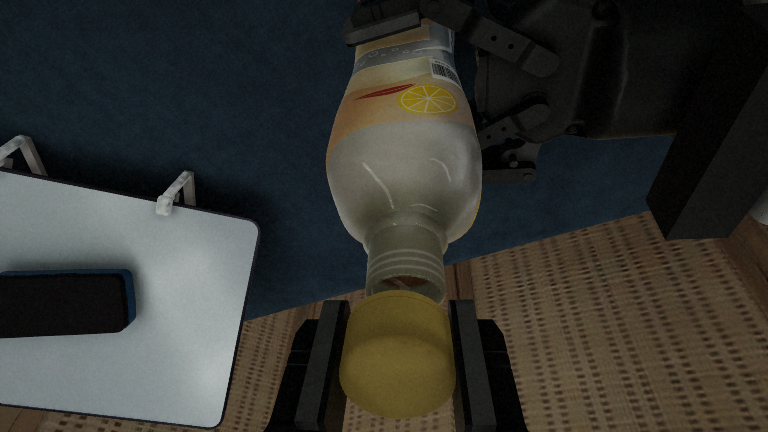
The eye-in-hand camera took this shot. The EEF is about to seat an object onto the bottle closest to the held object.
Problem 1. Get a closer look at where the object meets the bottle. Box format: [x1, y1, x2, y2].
[300, 192, 540, 432]
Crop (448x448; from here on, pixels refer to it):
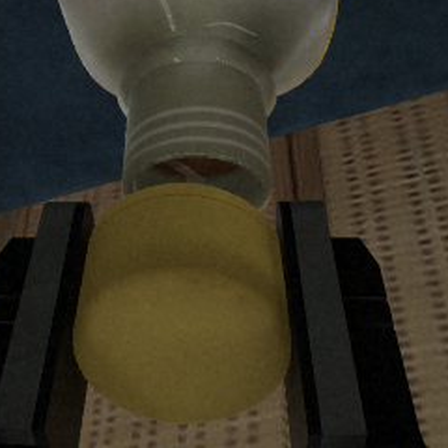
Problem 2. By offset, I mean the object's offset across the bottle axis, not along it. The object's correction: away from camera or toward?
Away from the camera.
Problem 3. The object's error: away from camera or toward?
Toward the camera.
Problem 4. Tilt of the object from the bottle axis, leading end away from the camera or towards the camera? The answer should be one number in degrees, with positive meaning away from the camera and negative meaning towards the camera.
19
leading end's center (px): [184, 258]
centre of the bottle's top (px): [196, 194]
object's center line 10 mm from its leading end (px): [182, 307]
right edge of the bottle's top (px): [272, 195]
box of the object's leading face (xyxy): [88, 181, 282, 327]
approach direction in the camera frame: [0.04, -0.74, 0.68]
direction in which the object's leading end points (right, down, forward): [0.06, -0.47, 0.88]
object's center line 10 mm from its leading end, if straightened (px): [183, 320]
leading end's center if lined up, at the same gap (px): [195, 264]
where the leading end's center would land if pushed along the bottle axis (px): [185, 188]
